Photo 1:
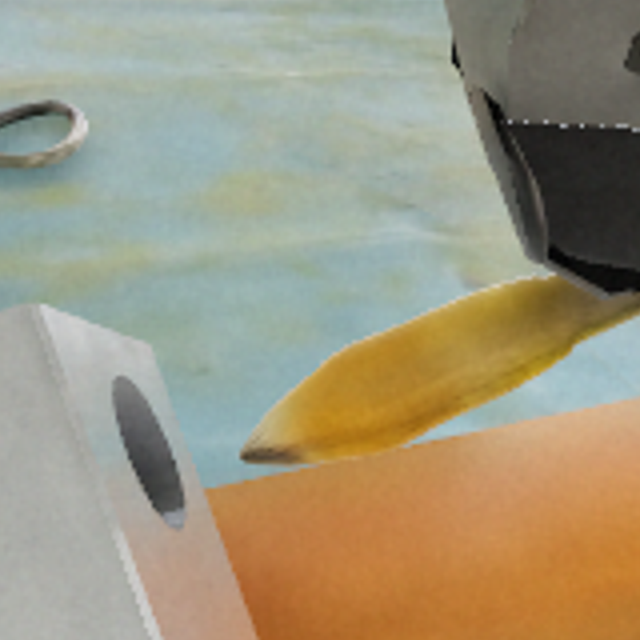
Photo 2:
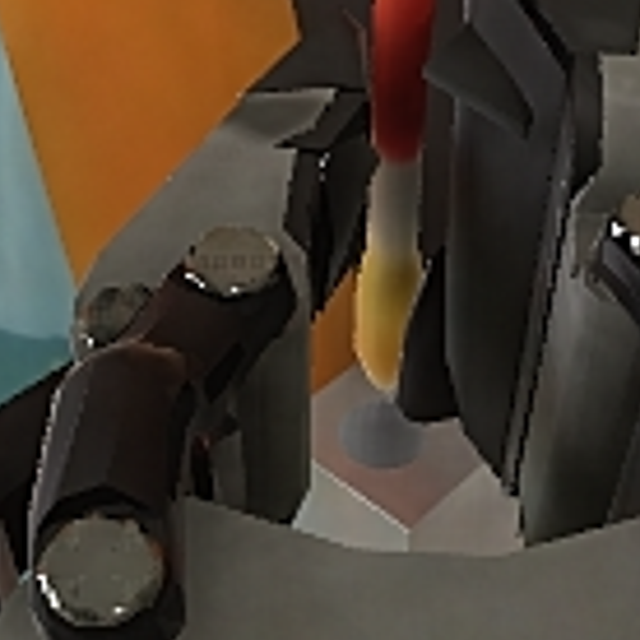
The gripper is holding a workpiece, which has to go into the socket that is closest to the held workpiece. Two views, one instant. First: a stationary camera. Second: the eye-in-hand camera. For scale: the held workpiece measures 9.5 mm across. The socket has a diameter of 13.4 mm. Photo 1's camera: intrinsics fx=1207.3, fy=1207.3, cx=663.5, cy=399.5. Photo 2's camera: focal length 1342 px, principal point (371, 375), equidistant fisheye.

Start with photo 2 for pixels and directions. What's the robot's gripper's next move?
Tilt the workpiece's tail end 6 degrees away from the camera, pivoting on its leading end. Move the workpiece 3 mm towards the camera. Then guide it straight in.
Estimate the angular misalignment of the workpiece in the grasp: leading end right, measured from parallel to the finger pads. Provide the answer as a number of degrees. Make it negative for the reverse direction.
0
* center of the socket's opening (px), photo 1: (150, 452)
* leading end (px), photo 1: (237, 459)
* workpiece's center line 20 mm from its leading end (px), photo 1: (456, 360)
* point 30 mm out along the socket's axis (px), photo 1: (499, 330)
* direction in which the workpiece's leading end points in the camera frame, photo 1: [-0.91, 0.42, -0.08]
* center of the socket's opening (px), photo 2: (383, 434)
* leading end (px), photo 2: (385, 391)
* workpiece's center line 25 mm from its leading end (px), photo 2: (391, 278)
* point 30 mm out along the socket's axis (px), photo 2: (388, 286)
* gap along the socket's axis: 6 mm
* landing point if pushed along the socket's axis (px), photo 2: (384, 417)
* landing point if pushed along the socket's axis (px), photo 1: (169, 483)
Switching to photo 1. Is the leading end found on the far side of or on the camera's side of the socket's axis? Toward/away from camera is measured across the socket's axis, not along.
far side
